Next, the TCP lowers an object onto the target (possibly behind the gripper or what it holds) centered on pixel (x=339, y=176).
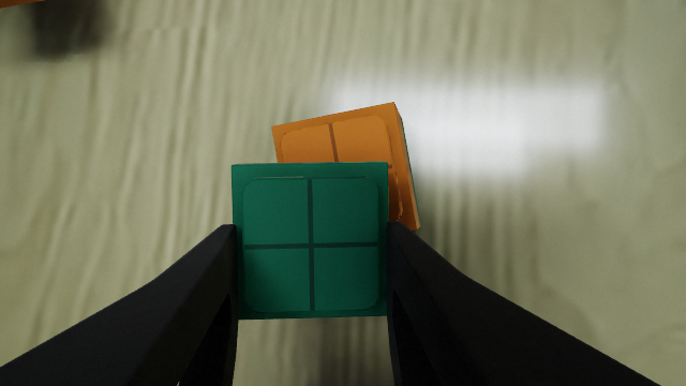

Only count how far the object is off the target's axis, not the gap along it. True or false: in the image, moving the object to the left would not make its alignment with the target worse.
False
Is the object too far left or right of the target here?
left
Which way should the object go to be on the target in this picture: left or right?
right
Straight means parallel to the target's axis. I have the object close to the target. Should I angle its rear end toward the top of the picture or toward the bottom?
Top
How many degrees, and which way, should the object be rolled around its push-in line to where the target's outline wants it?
9° counterclockwise.
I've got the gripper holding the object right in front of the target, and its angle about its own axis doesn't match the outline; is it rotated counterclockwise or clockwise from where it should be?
It's rotated 9° clockwise from where it should be.
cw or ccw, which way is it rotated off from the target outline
cw
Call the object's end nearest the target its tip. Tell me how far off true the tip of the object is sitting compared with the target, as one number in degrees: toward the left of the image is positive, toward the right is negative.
12°
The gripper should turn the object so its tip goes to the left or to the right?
So the tip goes to the right.
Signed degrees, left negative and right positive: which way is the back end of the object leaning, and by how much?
+12°
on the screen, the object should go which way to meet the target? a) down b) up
b
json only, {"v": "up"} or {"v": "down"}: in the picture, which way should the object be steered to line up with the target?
{"v": "up"}
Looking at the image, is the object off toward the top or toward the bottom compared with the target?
It's off toward the bottom of the image.
